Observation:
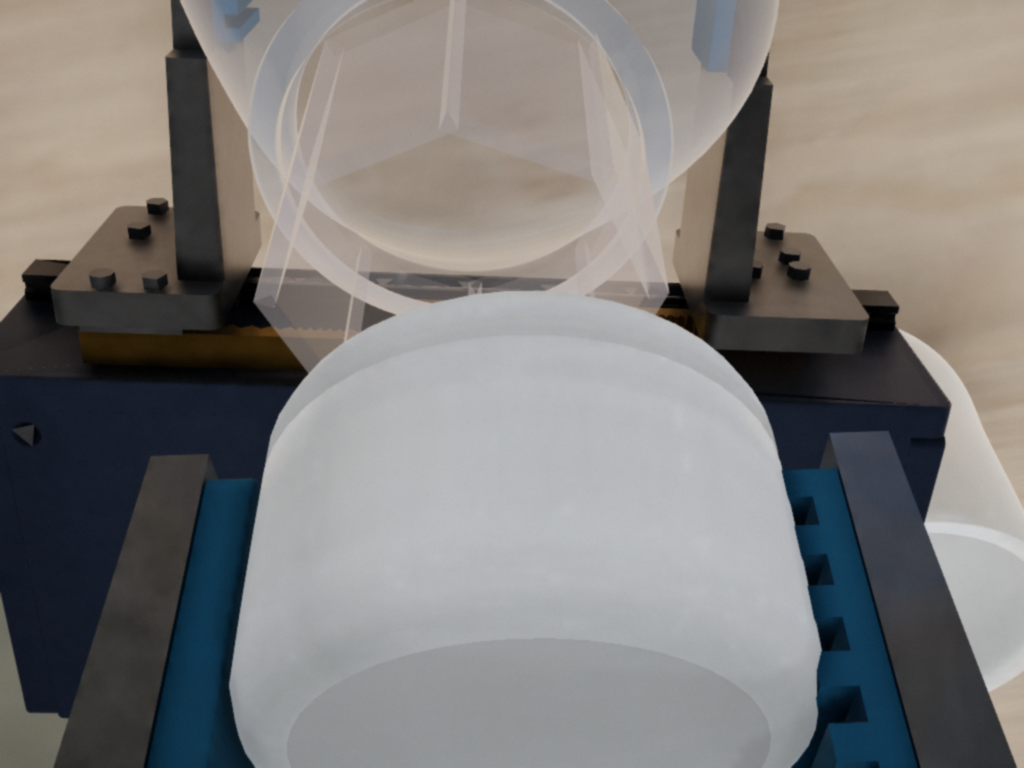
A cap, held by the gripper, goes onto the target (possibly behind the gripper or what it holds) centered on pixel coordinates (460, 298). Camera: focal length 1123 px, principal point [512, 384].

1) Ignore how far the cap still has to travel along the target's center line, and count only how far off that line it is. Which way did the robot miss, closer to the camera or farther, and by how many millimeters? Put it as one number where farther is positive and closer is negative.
+7.8 mm

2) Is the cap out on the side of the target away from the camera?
Yes

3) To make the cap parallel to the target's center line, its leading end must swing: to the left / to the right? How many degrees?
Right, 1°

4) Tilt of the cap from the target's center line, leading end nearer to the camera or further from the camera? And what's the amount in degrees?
Nearer, 5°

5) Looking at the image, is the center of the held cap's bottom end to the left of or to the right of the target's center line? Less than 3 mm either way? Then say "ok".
Right
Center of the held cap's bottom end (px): [520, 449]
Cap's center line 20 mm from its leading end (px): [528, 729]
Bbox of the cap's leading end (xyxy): [282, 273, 756, 577]
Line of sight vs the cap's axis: 51°
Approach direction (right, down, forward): [0.00, -0.68, 0.73]
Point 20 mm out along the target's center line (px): [447, 531]
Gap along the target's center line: 6.3 mm
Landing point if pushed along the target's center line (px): [520, 385]
